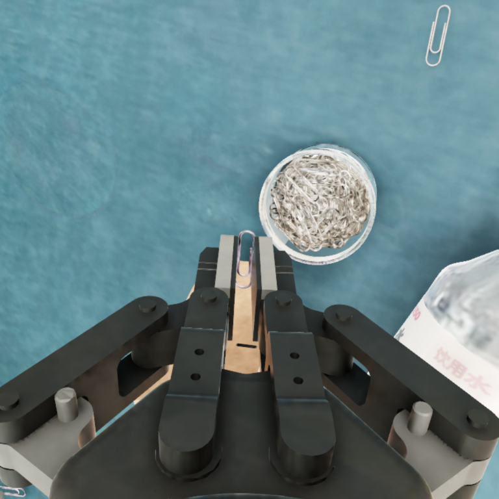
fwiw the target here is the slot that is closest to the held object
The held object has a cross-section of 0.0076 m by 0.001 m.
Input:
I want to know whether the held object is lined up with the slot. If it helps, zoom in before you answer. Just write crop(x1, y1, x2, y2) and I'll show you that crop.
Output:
crop(120, 170, 320, 370)
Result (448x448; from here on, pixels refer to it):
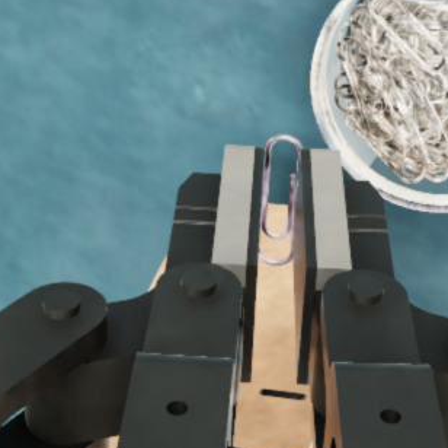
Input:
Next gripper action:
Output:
Swing the held object's tail end 6 degrees left and 5 degrees away from the camera, pivoting on its leading end. Twist it 5 degrees clockwise, as seen from its tail end. Move the held object 3.2 mm towards the camera. Then slide it straight in.
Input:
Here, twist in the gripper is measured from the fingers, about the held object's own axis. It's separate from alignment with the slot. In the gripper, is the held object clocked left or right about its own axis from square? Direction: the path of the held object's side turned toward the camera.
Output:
Left
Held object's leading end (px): (273, 264)
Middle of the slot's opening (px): (282, 394)
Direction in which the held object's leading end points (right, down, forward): [-0.06, 0.79, 0.61]
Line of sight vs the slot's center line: 47 degrees
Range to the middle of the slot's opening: 24.4 cm
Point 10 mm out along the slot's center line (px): (280, 354)
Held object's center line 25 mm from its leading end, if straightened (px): (266, 146)
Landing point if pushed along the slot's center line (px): (281, 383)
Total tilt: 7 degrees
